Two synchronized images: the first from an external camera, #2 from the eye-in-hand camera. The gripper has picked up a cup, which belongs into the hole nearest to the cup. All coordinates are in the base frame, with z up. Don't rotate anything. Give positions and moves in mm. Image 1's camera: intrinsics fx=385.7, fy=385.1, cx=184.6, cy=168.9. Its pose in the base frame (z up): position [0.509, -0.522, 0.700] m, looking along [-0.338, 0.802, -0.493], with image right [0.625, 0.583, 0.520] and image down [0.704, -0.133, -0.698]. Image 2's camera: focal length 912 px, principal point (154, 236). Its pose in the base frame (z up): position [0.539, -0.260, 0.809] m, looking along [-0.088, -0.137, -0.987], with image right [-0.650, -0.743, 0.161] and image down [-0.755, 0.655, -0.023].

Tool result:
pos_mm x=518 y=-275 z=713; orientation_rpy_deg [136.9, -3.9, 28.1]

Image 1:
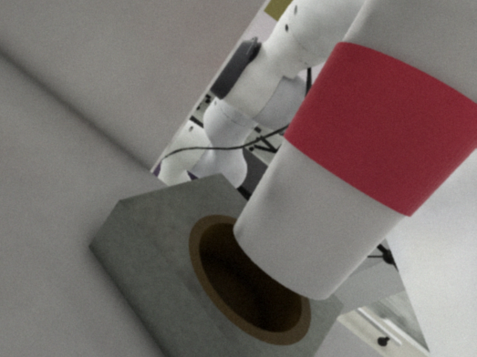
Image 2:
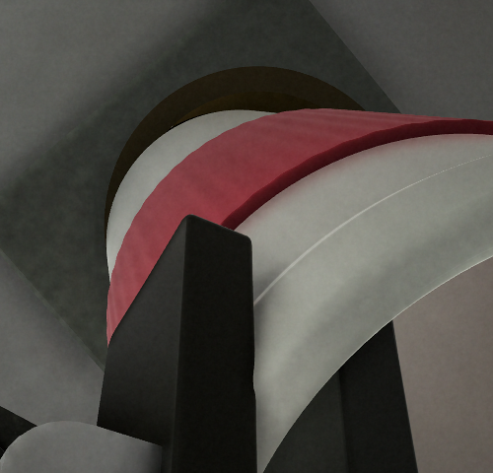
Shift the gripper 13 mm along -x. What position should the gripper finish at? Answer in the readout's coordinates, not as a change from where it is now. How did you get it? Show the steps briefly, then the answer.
Now at x=518 y=-275 z=713
Move by x=-13 y=0 z=0
x: 518 - 13 = 505
y: -275 + 0 = -275
z: 713 + 0 = 713
=> x=505 y=-275 z=713
